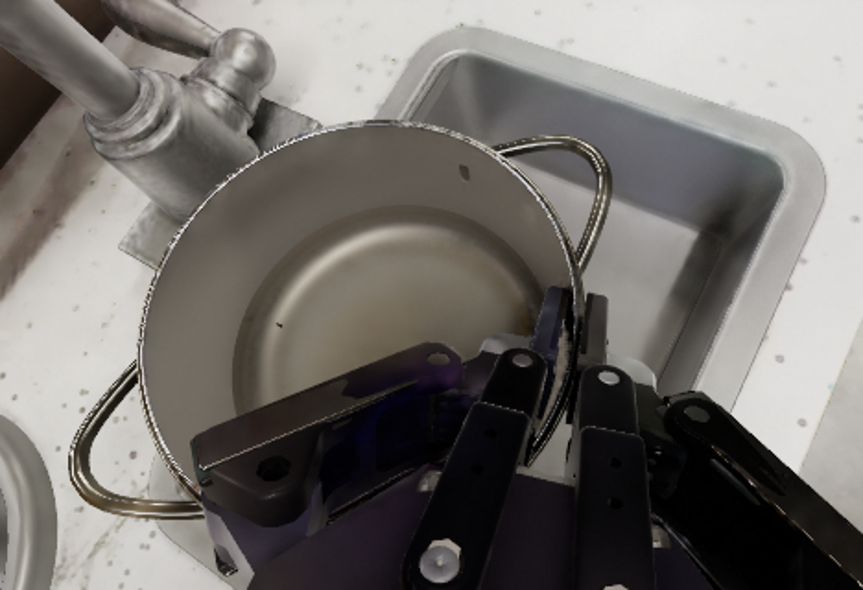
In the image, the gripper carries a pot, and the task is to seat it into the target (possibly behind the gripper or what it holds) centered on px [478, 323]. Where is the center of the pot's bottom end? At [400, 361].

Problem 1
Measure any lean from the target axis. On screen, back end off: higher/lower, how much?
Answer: Higher, 2°
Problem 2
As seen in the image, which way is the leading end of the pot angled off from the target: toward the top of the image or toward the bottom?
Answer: bottom
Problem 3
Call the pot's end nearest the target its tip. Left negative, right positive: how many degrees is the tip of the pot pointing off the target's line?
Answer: -4°
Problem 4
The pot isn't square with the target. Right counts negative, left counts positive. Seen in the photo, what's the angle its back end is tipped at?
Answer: -4°
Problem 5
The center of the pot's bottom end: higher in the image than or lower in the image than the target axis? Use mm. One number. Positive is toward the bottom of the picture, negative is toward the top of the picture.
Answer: +14.7
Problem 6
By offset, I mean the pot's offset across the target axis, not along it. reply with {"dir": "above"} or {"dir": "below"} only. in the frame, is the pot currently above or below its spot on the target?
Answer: {"dir": "below"}
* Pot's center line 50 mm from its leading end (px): [365, 320]
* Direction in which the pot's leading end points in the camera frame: [0.10, 0.35, 0.93]
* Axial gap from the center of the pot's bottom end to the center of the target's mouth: 4.4 mm
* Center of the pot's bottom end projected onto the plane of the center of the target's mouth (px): [403, 363]
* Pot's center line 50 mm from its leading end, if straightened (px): [353, 326]
